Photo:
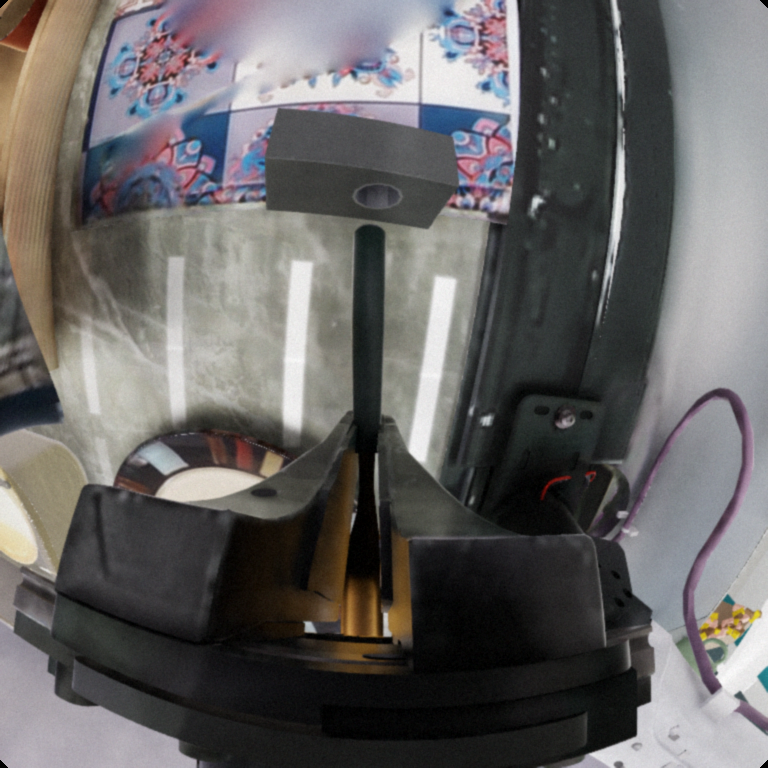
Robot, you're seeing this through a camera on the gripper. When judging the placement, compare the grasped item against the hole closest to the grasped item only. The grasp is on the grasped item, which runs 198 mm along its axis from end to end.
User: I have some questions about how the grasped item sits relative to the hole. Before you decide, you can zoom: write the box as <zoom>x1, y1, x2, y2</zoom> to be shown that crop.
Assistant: <zoom>260, 160, 420, 320</zoom>
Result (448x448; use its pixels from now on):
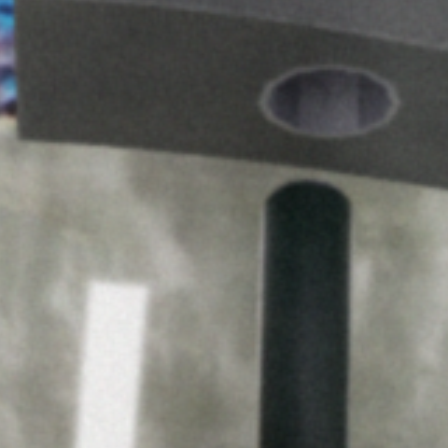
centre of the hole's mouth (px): [329, 102]
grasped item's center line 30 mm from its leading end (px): [303, 372]
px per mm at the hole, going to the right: 7.1
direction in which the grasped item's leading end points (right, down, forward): [0.01, -0.99, 0.16]
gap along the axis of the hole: 0.8 cm
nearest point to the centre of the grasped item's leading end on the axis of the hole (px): [328, 149]
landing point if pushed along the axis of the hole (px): [309, 144]
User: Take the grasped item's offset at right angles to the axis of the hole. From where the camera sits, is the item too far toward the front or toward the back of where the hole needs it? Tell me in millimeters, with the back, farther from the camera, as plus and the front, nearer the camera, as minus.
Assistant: +11 mm
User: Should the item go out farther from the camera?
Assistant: No
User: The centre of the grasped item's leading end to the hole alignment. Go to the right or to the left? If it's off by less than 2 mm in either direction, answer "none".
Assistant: right
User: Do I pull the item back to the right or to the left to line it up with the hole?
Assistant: right
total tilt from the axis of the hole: 0.5°
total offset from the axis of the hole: 1.1 cm
